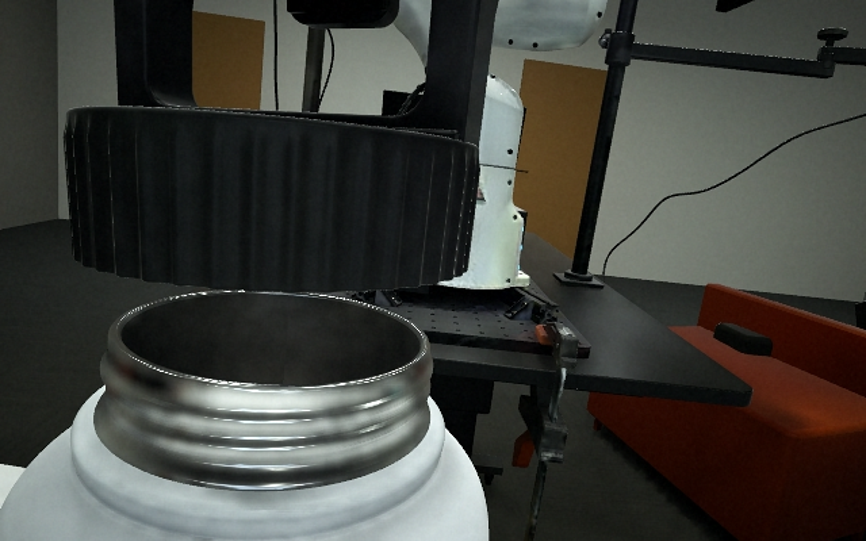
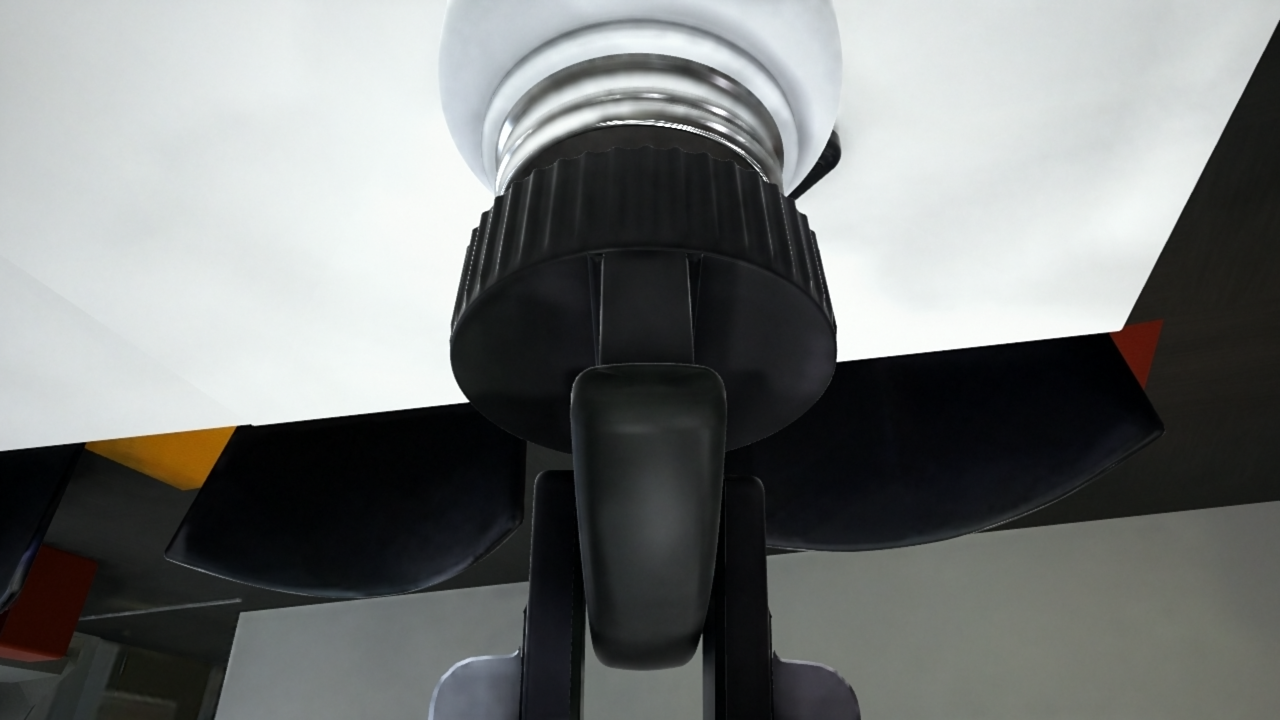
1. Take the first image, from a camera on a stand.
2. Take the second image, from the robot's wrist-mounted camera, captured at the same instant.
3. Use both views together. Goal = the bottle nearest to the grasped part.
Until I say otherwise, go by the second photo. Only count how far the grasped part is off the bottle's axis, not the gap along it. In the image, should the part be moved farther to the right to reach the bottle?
No
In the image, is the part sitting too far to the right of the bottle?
Yes
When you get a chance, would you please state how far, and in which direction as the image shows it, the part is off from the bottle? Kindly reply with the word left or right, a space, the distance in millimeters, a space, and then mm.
right 1 mm
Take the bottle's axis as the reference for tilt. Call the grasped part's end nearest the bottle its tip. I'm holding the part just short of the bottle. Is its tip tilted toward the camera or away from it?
Away from the camera.
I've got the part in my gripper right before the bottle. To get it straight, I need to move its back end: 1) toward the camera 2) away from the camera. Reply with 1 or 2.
2
